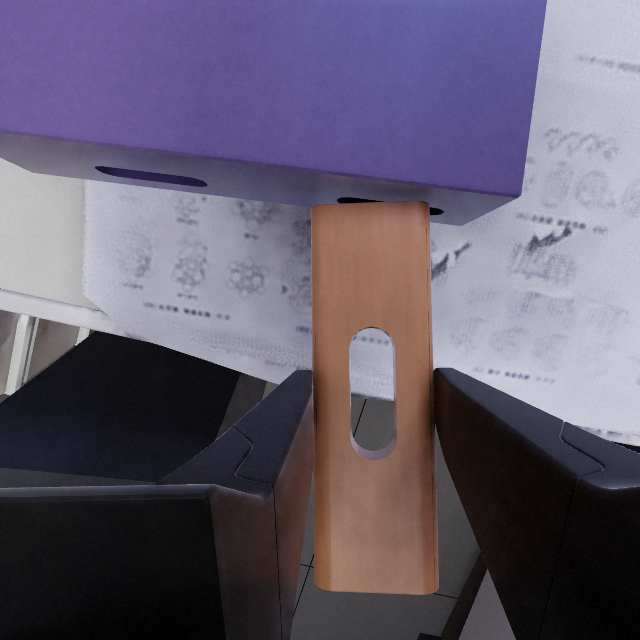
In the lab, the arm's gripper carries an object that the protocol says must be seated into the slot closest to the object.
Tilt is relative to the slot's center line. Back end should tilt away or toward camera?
away

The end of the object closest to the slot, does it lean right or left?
It leans left.

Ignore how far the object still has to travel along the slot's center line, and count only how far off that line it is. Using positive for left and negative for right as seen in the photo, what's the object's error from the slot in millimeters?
+5.3 mm

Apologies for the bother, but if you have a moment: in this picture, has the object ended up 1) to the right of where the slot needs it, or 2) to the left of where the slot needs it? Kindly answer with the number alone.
2

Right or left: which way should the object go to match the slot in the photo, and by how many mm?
Right, 5.3 mm

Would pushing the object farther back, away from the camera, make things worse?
No

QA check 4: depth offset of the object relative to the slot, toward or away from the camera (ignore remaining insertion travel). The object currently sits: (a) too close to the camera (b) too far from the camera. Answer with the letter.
a

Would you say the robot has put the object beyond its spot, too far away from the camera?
No
